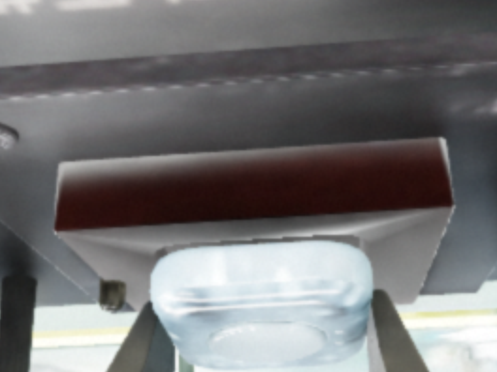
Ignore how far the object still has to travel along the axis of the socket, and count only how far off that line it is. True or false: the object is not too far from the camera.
True
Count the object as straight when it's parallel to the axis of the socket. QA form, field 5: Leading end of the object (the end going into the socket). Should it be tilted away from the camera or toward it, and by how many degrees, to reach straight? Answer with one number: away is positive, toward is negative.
-7°
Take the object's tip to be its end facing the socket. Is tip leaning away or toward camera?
away
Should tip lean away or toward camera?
toward
